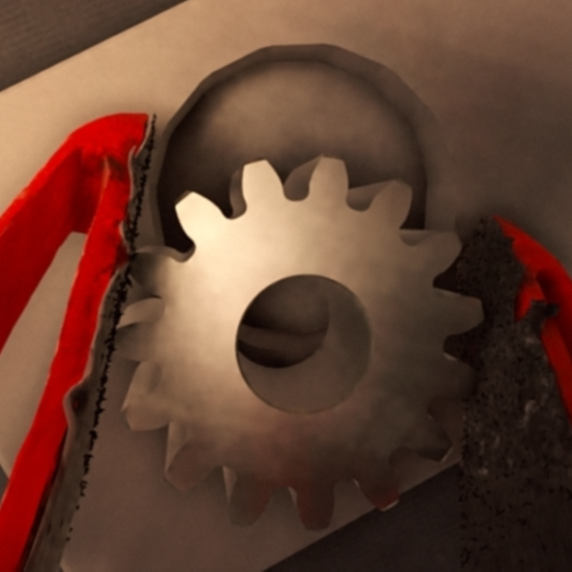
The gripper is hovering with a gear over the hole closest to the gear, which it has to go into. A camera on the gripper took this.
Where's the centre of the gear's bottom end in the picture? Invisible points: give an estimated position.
[278, 316]

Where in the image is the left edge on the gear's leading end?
[127, 319]

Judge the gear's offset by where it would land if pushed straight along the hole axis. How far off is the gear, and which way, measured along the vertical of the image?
16.6 mm toward the bottom

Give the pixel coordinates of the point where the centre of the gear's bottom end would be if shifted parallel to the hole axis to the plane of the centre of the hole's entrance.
[277, 314]

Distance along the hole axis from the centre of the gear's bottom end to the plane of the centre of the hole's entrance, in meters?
Unclear when looking along the axis: roughly 0.0000 to 0.0080 m. A side view would help.

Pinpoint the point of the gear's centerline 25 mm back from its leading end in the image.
[304, 343]

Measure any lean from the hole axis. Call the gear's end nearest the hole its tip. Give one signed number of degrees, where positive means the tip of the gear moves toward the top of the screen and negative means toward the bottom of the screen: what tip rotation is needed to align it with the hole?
3

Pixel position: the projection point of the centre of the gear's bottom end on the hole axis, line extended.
[308, 200]

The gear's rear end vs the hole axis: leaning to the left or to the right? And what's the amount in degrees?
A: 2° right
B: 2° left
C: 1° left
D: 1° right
A

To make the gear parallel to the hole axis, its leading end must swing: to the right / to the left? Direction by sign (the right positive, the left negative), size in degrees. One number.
2

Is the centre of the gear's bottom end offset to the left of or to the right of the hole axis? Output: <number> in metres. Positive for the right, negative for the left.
-0.0044

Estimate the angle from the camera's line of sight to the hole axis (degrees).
7°

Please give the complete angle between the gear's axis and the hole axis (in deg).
3°
